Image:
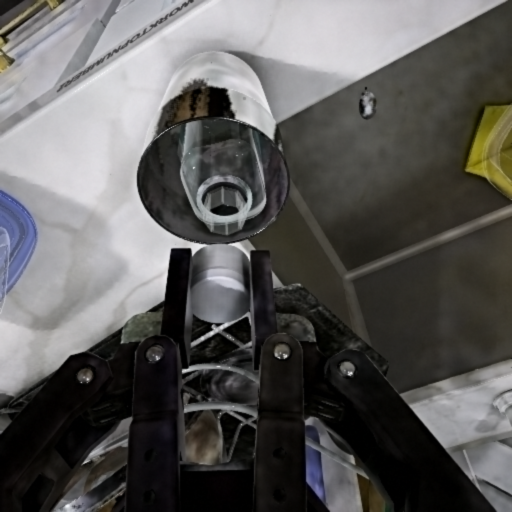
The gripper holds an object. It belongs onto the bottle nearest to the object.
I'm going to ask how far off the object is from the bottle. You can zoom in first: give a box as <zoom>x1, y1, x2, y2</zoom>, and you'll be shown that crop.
<zoom>110, 160, 300, 350</zoom>
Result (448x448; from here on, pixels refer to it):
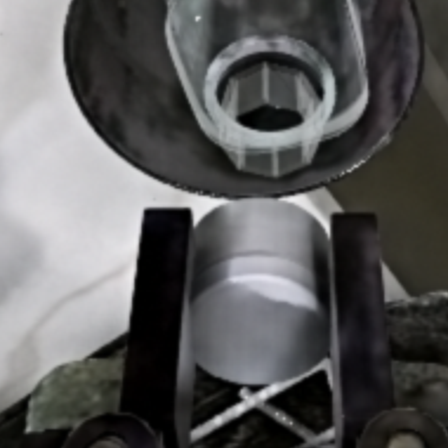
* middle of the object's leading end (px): (259, 251)
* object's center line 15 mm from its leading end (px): (258, 317)
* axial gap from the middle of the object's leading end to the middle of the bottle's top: 25 mm
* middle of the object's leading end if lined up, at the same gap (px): (271, 236)
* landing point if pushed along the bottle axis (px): (259, 153)
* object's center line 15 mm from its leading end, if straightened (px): (259, 319)
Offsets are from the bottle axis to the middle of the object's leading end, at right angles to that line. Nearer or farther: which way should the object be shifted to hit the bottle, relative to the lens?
Nearer
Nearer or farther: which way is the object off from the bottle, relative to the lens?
Farther
